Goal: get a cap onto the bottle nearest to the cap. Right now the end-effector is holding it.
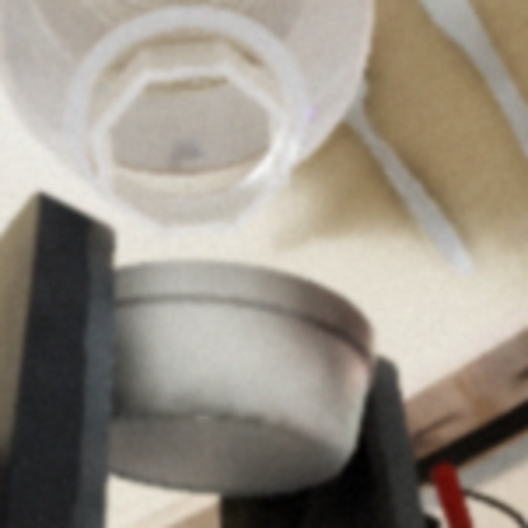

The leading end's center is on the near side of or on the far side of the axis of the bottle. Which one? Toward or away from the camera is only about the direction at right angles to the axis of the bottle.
far side
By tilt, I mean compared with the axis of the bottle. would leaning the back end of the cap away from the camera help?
no
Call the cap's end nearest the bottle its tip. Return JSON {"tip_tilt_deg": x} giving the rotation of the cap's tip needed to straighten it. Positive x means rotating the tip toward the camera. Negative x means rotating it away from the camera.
{"tip_tilt_deg": -22}
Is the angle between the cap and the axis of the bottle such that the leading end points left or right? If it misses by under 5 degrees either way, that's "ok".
right
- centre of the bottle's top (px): (193, 156)
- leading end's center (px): (212, 341)
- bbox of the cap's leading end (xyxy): [53, 257, 375, 401]
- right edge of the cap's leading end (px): (374, 350)
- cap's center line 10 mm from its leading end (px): (201, 443)
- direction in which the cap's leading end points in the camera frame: [0.11, -0.86, 0.49]
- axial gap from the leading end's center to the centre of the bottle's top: 28.6 mm
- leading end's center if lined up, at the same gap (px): (211, 310)
